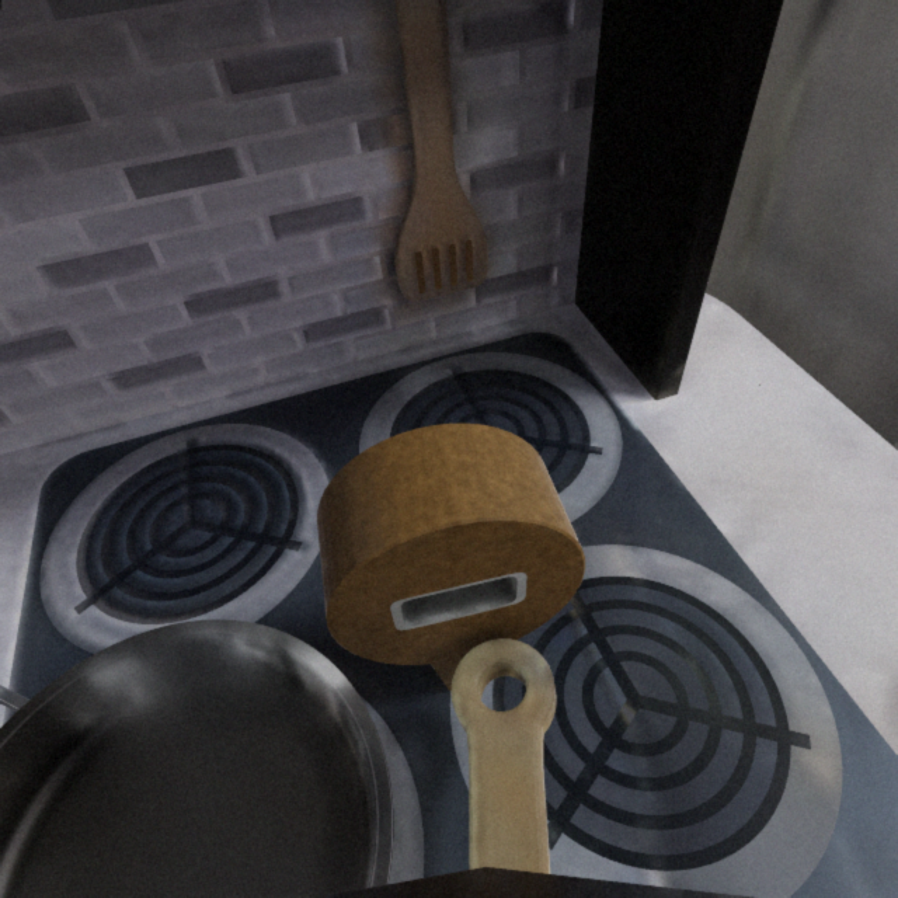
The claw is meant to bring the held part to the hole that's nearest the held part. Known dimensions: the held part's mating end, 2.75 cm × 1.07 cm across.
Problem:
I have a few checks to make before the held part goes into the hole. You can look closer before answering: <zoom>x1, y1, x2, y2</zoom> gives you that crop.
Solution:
<zoom>270, 458, 710, 898</zoom>
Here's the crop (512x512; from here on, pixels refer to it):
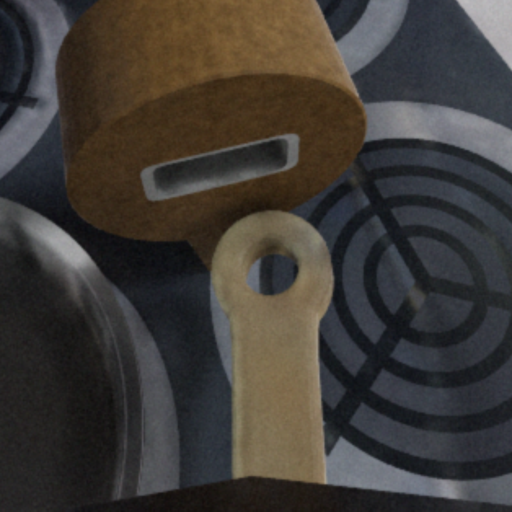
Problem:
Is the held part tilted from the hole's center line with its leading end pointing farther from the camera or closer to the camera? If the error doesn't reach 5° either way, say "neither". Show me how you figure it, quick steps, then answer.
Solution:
If it were straight, the held part would be seen about 66° from end-on
It's seen about 64° from end-on
Its rear end leans 66 - 64 = 2° closer to the camera, so its leading end points farther from the camera
Final answer: neither
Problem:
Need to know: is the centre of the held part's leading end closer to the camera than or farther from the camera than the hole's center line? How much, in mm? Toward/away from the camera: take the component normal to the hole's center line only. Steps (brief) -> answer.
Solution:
Leading end at [271, 217], hole at [221, 168]
Gap along the axis ≈ 4.4 mm
Pushed straight in, it lands at [266, 201]
Its miss has a component of 43.8 px farther from the camera
Scale that way ≈ 1.99 px/mm
Offset = 43.8 / 1.99 = 22.0 mm
Final answer: 22.0 mm farther
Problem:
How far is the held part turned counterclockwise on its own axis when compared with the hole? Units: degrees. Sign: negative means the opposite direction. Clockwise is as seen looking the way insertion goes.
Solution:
7
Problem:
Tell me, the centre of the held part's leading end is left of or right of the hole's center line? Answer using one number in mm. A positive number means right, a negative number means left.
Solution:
7.9
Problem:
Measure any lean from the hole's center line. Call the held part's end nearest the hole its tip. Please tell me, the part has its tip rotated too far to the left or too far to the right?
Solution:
Too far to the right.
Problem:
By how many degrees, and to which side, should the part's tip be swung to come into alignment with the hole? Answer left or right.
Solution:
14 degrees, left
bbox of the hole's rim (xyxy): [153, 139, 288, 196]
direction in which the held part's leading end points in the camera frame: [0.03, -0.72, 0.69]
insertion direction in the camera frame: [-0.22, -0.71, 0.67]
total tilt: 14°
